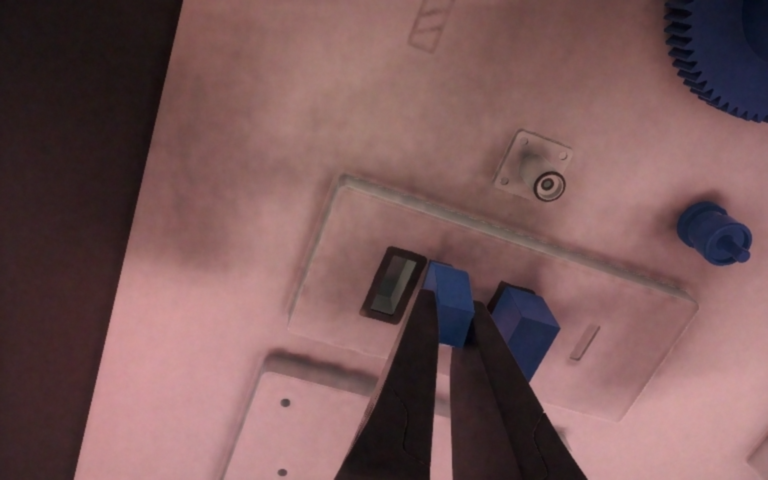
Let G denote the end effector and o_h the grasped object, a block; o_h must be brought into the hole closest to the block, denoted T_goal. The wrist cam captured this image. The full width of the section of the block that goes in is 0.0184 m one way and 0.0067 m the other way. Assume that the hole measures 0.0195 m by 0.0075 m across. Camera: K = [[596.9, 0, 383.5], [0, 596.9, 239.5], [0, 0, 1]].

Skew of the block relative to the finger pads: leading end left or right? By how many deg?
0°
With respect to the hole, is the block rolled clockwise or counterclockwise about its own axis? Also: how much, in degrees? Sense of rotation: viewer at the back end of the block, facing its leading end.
Counterclockwise, 5°
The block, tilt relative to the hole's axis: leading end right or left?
Left
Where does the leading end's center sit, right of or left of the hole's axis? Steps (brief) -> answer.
Leading end at x=431, y=292, hole at x=393, y=286
Gap along the axis ≈ 4.3 mm
Pushed straight in, it lands at x=429, y=284
Its miss has a component of 36.0 px right
Scale that way ≈ 3.43 px/mm
Offset = 36.0 / 3.43 = 10.5 mm
=> Right
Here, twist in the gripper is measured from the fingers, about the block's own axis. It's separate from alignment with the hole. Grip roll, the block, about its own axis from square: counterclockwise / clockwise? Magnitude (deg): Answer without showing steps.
Clockwise, 1°
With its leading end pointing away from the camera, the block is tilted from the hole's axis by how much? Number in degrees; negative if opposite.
+11
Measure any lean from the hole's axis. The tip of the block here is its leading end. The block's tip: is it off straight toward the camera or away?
Away, by 11°.
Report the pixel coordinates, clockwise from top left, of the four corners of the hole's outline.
x=393, y=254, x=417, y=262, x=393, y=316, x=369, y=309
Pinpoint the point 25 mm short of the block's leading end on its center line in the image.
x=450, y=325
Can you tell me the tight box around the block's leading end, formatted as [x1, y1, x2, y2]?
[411, 259, 451, 324]
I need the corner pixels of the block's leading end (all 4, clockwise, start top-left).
x=429, y=259, x=451, y=264, x=433, y=324, x=411, y=319
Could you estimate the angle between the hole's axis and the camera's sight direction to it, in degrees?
30°
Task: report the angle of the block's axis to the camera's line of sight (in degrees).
22°
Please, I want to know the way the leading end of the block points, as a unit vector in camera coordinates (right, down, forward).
[-0.11, -0.24, 0.96]
